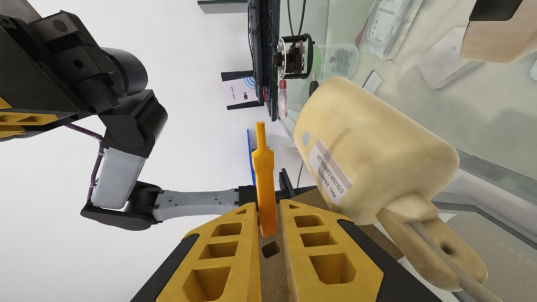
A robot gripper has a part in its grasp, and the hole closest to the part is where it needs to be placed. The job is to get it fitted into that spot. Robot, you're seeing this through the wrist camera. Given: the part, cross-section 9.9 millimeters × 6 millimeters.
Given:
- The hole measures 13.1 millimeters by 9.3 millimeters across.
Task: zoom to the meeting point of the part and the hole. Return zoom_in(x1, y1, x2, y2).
zoom_in(210, 172, 340, 302)
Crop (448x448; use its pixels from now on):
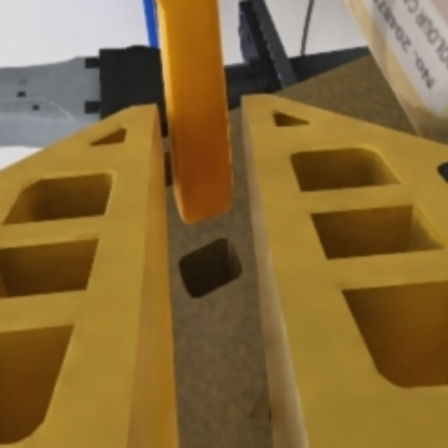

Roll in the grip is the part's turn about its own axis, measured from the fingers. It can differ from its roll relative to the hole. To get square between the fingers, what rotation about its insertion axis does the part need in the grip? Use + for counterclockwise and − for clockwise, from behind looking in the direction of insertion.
-14°

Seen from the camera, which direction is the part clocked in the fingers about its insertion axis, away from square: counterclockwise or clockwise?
counterclockwise

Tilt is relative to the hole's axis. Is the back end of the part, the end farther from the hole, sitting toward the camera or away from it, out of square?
Away from it

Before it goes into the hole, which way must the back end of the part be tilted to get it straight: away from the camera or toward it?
The back end must be tilted 3° toward the camera.
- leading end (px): (204, 205)
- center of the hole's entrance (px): (210, 267)
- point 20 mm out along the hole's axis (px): (205, 216)
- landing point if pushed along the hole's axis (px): (213, 299)
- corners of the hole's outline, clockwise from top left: (174, 260), (228, 234), (247, 273), (190, 302)
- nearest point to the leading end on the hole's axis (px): (202, 172)
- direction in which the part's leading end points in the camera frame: [0.06, 0.86, 0.50]

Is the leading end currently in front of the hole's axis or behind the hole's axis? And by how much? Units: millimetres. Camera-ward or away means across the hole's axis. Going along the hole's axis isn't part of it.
6.4 mm in front

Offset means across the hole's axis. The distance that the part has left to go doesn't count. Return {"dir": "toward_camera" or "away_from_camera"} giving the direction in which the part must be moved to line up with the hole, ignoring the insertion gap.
{"dir": "away_from_camera"}

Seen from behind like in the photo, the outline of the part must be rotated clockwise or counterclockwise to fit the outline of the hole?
counterclockwise

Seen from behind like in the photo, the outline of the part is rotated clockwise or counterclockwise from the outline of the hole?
clockwise
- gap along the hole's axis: 34.5 mm
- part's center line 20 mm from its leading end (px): (198, 126)

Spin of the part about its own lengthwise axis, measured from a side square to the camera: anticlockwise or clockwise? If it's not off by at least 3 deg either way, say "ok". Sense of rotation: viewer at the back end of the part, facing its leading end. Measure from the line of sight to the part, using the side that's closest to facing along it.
anticlockwise
